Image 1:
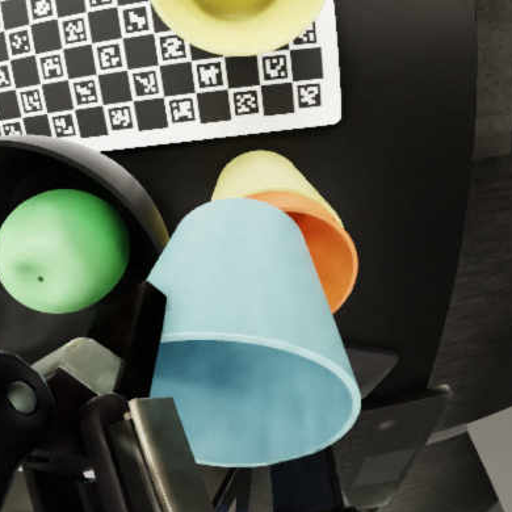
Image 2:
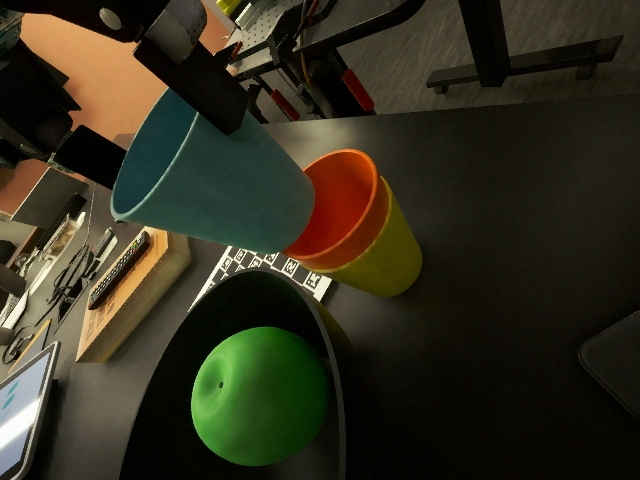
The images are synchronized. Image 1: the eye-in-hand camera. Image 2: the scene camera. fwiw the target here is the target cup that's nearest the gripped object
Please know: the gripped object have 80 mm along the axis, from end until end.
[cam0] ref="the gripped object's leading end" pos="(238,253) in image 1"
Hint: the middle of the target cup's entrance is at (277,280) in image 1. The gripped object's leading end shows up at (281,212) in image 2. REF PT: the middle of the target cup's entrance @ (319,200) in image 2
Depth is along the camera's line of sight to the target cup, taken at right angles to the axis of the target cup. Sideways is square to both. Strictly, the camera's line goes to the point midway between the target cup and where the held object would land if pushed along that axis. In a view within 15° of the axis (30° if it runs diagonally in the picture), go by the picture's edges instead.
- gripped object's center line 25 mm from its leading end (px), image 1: (235,292)
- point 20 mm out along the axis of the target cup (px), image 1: (282,307)
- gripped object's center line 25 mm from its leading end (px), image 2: (251,195)
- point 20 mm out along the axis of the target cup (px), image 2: (298,181)
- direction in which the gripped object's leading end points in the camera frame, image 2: [0.60, 0.34, 0.72]
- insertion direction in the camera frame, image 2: [0.59, 0.44, 0.67]
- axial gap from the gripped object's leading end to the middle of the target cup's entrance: 5 mm
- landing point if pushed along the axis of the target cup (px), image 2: (286,216)
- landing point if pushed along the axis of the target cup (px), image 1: (238,246)
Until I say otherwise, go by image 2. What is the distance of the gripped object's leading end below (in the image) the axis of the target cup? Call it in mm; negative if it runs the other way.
21
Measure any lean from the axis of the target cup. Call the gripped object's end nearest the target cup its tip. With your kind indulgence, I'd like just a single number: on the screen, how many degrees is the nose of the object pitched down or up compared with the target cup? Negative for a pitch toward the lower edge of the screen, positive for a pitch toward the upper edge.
+5°
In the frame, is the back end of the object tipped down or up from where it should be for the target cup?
down
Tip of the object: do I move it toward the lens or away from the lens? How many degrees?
Toward the lens, 4°
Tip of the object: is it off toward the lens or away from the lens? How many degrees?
Away from the lens, 4°
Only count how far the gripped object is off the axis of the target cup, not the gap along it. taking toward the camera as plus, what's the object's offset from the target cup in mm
-17 mm
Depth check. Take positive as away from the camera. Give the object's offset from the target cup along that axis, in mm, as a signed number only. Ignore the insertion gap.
+17
